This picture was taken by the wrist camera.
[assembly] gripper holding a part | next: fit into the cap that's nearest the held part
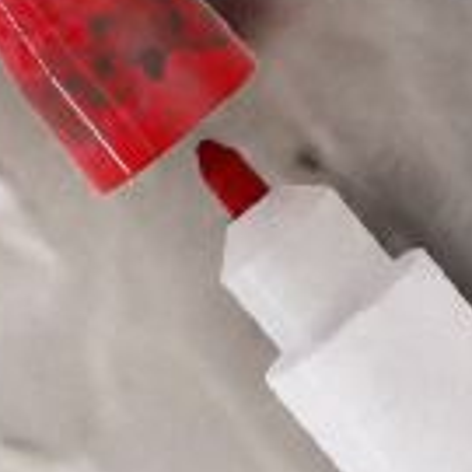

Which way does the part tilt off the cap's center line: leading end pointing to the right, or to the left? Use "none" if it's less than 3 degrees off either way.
none

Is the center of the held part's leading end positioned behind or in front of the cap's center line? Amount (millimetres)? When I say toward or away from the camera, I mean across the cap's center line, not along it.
Unclear from this view: somewhere between 12.0 mm in front and 3.0 mm behind. I'd look again from closer, or from another side.

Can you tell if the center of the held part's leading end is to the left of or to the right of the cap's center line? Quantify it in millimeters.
right, 0.5 mm
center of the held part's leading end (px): [199, 141]
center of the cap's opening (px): [180, 131]
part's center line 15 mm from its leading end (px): [342, 312]
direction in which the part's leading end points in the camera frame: [-0.63, -0.76, -0.13]
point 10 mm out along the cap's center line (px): [276, 245]
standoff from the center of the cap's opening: 1.3 mm
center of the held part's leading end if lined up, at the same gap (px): [193, 145]
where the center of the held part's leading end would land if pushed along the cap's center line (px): [187, 126]
